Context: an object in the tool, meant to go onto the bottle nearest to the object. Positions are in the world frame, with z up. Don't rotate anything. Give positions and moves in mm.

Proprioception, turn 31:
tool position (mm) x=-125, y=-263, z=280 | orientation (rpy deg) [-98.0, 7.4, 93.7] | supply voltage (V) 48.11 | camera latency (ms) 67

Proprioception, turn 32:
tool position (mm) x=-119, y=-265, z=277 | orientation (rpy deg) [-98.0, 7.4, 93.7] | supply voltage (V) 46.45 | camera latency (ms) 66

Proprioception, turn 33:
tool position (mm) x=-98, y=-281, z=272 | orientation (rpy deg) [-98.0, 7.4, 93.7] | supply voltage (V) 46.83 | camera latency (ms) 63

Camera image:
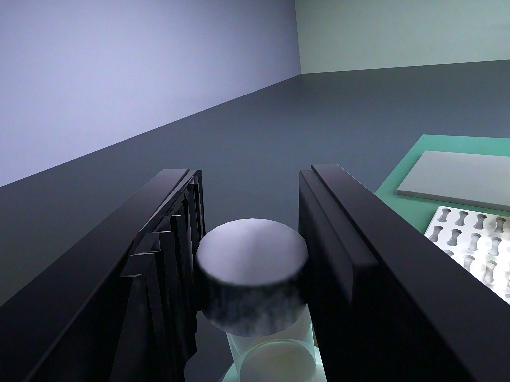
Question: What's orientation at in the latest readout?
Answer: [-98.0, 7.4, 93.7]
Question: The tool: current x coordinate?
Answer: -98
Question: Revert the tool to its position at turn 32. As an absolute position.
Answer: x=-119, y=-265, z=277
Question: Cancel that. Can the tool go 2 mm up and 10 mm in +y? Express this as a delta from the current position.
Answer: x=0, y=10, z=2
